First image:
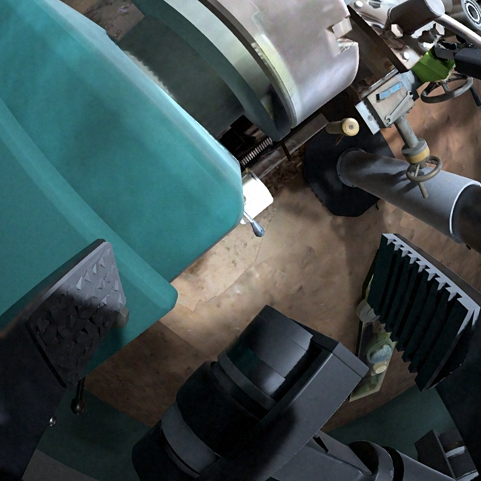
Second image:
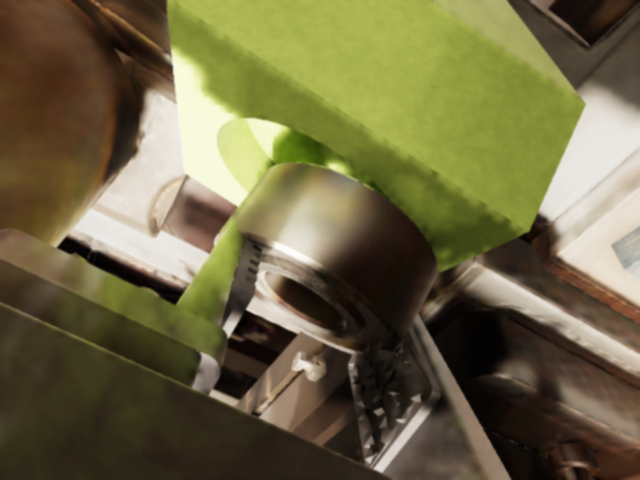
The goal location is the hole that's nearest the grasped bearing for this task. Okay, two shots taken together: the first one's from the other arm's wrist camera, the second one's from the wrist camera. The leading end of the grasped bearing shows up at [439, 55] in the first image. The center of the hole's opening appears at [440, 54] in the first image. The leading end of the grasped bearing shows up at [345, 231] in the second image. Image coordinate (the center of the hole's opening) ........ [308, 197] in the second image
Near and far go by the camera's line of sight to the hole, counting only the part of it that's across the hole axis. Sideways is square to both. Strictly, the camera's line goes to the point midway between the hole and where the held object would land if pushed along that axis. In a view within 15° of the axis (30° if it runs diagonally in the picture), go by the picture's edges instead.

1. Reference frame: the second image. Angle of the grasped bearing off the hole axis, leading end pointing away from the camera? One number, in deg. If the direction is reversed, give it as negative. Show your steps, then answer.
If it were straight, the grasped bearing would be seen about 68° from end-on
It's seen about 64° from end-on
Its tail end leans 68 - 64 = 4° towards the camera, so its leading end points away from the camera
=> 4

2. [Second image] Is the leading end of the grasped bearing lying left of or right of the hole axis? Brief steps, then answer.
Leading end at [345, 231], hole at [308, 197]
Gap along the axis ≈ 2.8 mm
Pushed straight in, it lands at [351, 222]
Its miss has a component of 49.2 px right
Scale that way ≈ 3.92 px/mm
Offset = 49.2 / 3.92 = 12.6 mm
=> Right
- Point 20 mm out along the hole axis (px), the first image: [442, 48]
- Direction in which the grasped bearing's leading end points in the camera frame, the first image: [0.20, 0.12, 0.97]
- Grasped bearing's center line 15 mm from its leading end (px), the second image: [316, 278]
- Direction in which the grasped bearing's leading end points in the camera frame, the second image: [0.50, -0.77, 0.40]
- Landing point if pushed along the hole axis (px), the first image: [439, 56]

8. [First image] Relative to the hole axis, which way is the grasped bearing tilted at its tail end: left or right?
Right

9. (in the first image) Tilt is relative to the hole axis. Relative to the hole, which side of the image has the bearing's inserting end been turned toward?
Left
